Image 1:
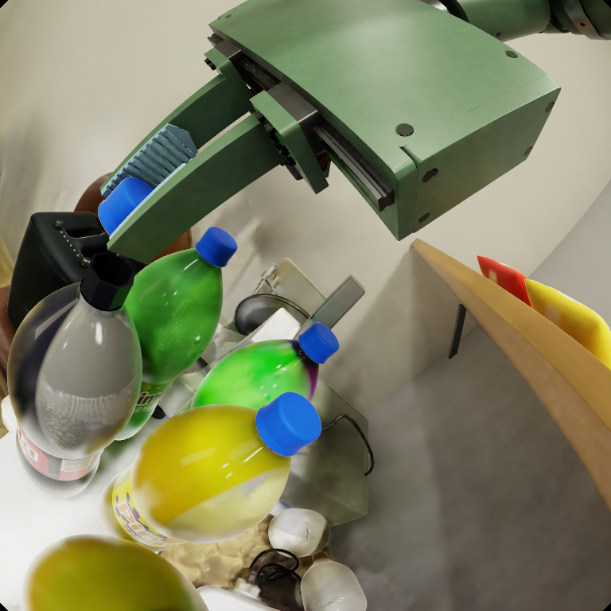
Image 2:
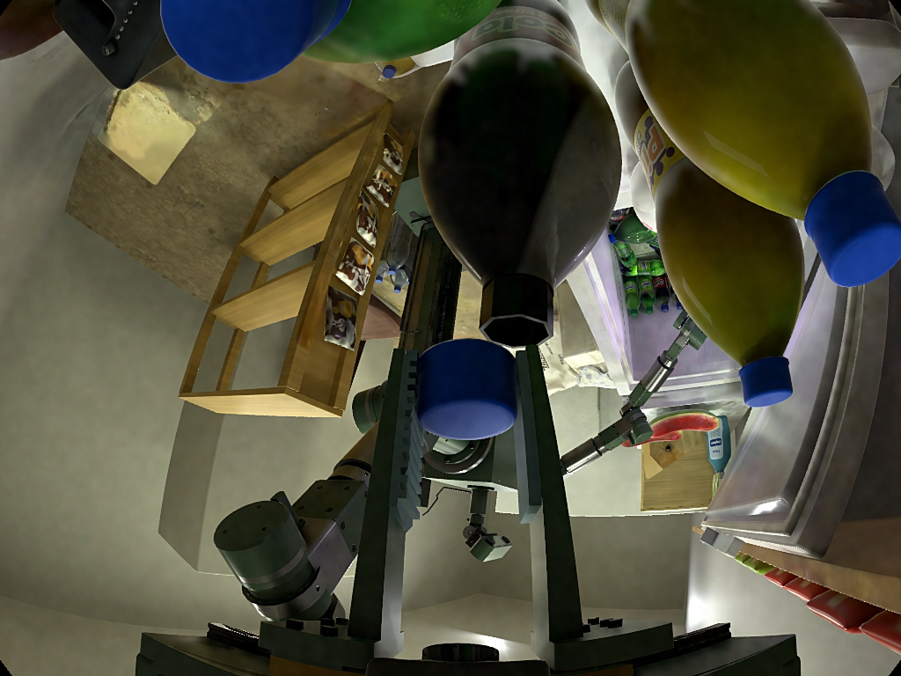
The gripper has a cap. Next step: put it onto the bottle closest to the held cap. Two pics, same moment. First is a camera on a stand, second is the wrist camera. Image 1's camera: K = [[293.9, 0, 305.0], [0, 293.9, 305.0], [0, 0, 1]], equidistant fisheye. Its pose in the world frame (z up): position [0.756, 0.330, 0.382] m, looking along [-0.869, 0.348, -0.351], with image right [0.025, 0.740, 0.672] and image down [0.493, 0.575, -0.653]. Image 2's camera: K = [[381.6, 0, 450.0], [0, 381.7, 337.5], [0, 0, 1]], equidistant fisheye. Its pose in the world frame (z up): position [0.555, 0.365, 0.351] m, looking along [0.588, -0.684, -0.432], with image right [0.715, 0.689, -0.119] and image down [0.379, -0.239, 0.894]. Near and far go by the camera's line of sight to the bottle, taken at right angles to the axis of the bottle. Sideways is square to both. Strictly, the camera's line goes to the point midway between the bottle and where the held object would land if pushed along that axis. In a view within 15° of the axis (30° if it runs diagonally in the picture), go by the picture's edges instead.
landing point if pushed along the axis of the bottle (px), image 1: (111, 248)
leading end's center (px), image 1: (123, 224)
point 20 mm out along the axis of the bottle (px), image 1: (128, 235)
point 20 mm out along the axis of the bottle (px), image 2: (513, 389)
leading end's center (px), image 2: (466, 369)
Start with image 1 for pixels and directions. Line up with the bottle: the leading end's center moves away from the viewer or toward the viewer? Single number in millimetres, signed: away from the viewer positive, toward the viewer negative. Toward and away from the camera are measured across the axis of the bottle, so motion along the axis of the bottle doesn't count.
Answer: -14.6
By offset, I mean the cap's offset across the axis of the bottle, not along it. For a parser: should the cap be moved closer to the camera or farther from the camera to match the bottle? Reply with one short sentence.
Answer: It should be moved closer to the camera.
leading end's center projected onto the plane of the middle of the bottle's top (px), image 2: (471, 325)
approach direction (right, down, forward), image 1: [-0.67, 0.65, 0.35]
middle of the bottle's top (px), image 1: (112, 269)
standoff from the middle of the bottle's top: 15.5 mm
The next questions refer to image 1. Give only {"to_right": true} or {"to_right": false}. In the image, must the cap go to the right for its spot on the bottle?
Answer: {"to_right": true}
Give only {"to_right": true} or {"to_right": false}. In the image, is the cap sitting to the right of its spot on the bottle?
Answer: {"to_right": false}
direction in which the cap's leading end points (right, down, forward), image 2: [0.01, -0.79, 0.62]
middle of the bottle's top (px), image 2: (516, 332)
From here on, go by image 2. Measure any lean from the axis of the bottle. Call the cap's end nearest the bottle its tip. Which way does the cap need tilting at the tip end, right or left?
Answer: Right
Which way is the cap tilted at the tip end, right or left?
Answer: Left
